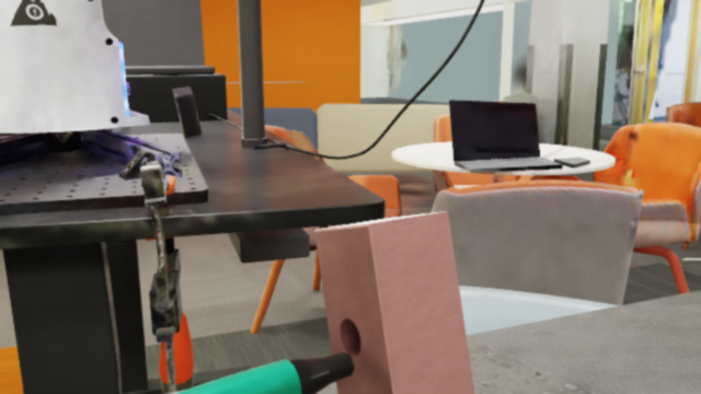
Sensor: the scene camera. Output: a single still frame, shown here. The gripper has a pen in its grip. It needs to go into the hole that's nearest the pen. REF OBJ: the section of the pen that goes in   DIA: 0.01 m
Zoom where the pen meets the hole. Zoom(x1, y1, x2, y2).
zoom(210, 174, 430, 394)
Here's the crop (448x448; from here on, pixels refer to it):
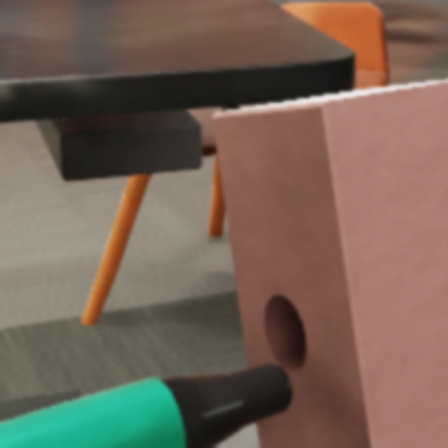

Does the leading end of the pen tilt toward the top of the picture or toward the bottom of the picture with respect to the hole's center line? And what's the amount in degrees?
1.2° up

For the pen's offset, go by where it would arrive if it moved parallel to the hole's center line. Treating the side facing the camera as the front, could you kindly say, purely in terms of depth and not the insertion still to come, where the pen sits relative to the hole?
In front of it

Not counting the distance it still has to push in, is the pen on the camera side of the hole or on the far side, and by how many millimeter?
On the camera side, 5.1 mm.
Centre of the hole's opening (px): [284, 333]
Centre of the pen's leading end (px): [282, 385]
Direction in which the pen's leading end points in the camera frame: [0.83, -0.13, 0.54]
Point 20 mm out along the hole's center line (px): [154, 368]
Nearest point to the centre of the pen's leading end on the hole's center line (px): [251, 342]
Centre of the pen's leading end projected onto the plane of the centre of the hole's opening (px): [316, 375]
